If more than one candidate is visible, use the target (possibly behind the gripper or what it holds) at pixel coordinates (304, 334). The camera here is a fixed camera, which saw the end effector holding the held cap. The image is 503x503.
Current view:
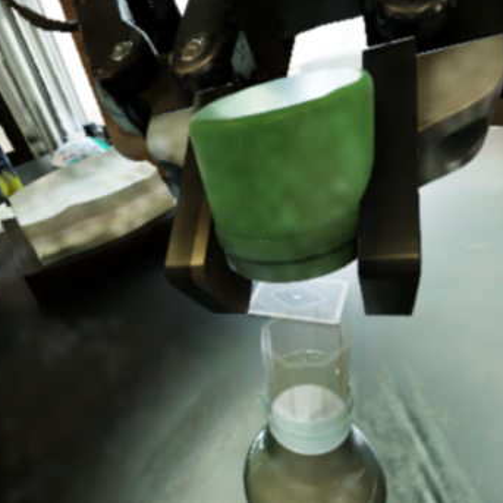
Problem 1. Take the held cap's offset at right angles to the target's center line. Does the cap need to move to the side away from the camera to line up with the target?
Yes

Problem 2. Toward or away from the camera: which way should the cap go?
Away from the camera

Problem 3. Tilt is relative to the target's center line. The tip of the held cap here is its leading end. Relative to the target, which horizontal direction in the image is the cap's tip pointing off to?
Right

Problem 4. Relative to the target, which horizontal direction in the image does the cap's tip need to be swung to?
Left
